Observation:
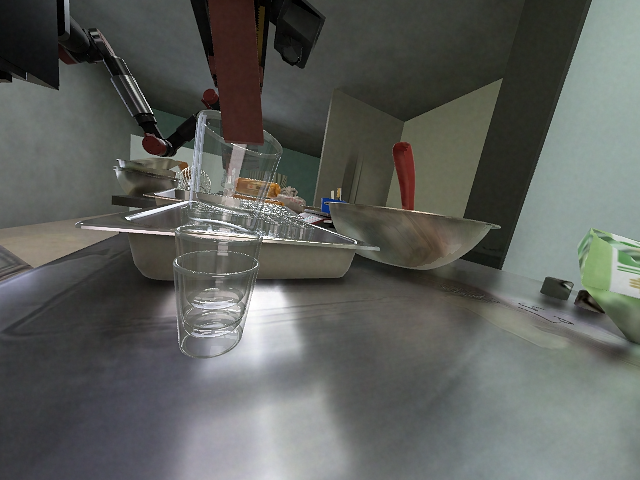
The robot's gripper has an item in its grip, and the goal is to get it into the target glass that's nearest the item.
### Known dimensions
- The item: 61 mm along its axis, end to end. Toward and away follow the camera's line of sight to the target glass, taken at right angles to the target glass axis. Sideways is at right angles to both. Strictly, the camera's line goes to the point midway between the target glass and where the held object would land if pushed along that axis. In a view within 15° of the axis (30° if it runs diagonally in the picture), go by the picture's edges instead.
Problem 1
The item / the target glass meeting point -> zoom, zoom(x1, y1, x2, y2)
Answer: zoom(130, 90, 300, 260)
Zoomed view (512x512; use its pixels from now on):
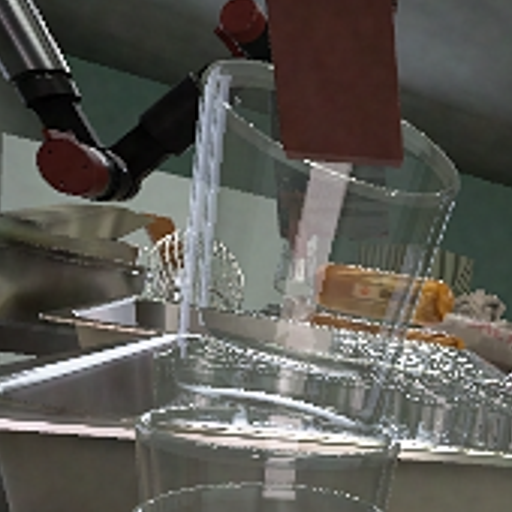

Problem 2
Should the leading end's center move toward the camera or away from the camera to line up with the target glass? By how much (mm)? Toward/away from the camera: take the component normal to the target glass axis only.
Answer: Can't tell exactly from this view: probably between 4.0 mm toward and 12.0 mm away. A closer look or another angle would help.

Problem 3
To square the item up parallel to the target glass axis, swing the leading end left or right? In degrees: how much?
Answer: right, 7°

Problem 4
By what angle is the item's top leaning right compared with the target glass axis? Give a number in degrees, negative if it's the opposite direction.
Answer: 7

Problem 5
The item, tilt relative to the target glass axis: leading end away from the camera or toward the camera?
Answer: toward

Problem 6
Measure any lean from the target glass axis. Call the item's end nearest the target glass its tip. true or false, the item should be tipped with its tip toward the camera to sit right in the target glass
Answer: false
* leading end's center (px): (279, 408)
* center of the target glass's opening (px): (280, 427)
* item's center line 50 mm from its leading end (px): (330, 185)
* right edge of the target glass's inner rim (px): (391, 438)
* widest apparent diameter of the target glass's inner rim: 245 px
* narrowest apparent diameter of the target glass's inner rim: 40 px
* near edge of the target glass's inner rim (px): (278, 450)
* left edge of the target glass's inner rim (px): (148, 415)
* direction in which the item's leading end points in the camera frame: [-0.24, 0.97, 0.04]
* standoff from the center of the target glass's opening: 4.3 mm
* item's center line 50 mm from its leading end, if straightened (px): (302, 171)
